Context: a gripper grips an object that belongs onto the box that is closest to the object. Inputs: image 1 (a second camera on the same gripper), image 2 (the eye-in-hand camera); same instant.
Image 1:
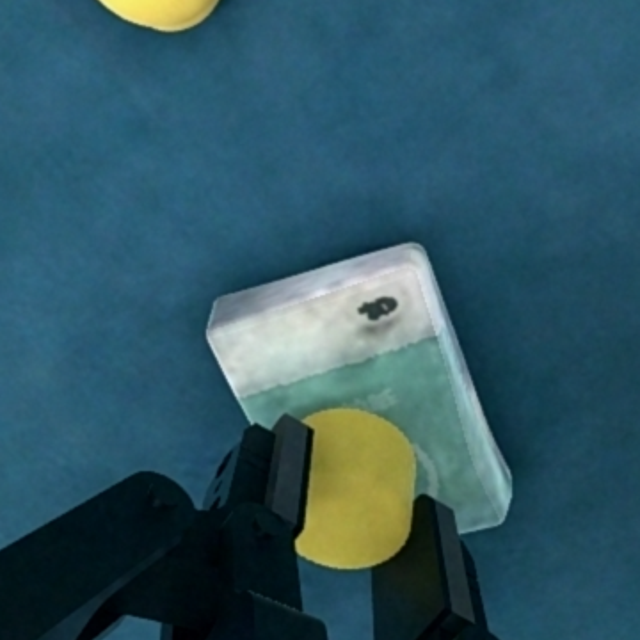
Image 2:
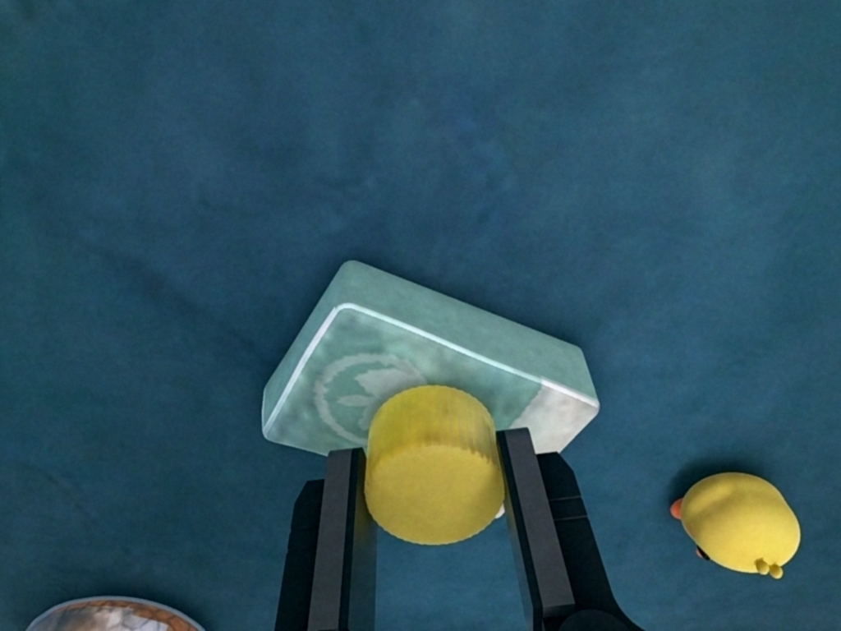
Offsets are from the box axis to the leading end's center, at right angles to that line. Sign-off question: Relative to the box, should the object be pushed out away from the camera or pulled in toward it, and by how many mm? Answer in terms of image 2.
Out away from the camera, 4.1 mm
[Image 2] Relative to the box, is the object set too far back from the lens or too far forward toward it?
Too far forward toward the lens, 4.1 mm.
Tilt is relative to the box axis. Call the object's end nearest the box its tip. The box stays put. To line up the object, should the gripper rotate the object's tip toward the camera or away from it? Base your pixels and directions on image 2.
Rotate the tip 6° toward the camera.
